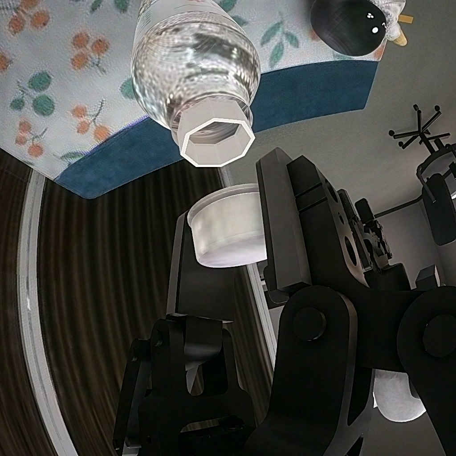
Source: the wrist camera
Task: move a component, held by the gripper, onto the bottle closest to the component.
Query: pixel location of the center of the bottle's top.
(218, 145)
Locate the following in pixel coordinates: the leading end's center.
(238, 211)
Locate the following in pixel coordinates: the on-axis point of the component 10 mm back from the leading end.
(245, 241)
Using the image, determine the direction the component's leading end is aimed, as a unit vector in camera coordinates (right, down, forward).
[-0.19, -0.91, 0.36]
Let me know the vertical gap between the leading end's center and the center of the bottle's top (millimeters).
23.0 mm
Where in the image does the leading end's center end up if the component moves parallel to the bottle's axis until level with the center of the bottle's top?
(221, 154)
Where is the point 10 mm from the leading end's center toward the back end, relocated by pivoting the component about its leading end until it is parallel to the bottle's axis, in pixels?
(246, 241)
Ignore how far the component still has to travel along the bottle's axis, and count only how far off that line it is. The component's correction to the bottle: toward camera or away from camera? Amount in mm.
Toward camera, 5.2 mm.
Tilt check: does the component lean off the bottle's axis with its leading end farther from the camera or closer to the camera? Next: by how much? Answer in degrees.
farther, 2°
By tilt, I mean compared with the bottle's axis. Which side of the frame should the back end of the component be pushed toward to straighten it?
Right
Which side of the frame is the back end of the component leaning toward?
Left
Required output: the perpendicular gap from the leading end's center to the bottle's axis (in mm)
5.2 mm
